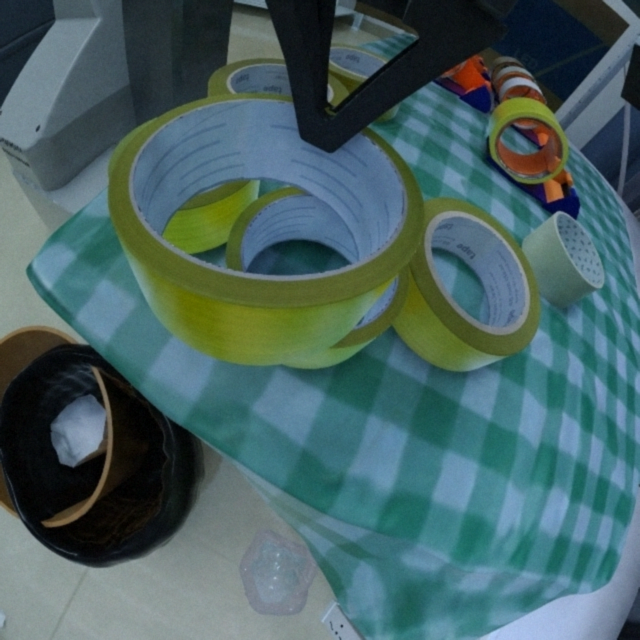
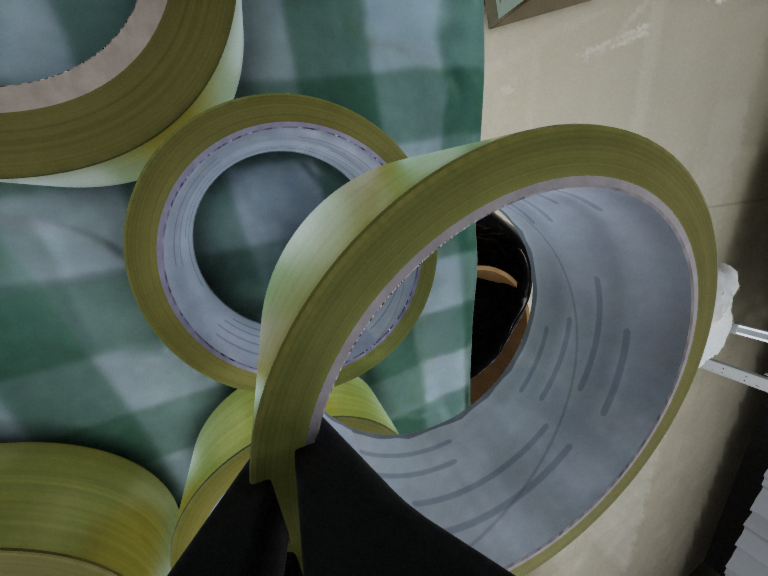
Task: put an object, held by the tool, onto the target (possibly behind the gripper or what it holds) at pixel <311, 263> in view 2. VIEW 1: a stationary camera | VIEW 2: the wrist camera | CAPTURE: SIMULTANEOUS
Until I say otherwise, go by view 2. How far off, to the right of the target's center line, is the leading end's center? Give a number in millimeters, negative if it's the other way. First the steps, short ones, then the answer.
Leading end at (428, 325), target at (311, 263)
Gap along the axis ≈ 21.2 mm
Pushed straight on, it lands at (397, 303)
Its miss has a component of 84.4 px right
Scale that way ≈ 2.91 px/mm
Offset = 84.4 / 2.91 = 29.0 mm
Answer: 29.0
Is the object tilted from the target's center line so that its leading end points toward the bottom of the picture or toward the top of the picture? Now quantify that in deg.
Up, 2°
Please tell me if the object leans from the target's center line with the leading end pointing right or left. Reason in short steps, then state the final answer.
Leading end at (428, 325)
30 mm back along its center line: (499, 386)
If it were straight, that would be at (506, 379)
The difference has a component of 6.5 px left
At about 3.98 px/mm, that's 6.5 / 3.98 = 1.6 mm
Its rear end leans asin(1.6 / 30) = 3° that way, so its leading end points right
Answer: Right
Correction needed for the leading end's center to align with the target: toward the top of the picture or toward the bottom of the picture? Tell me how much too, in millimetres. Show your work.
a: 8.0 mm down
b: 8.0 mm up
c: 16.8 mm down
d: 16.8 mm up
Leading end at (428, 325), target at (311, 263)
Gap along the axis ≈ 21.2 mm
Pushed straight on, it lands at (397, 303)
Its miss has a component of 49.0 px toward the bottom of the picture
Scale that way ≈ 2.92 px/mm
Offset = 49.0 / 2.92 = 16.8 mm
Answer: d
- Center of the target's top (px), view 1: (323, 254)
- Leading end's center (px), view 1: (260, 247)
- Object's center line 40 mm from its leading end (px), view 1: (274, 160)
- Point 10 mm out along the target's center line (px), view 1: (329, 242)
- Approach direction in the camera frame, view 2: [-0.39, -0.26, 0.88]
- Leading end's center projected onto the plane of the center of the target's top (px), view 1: (256, 274)
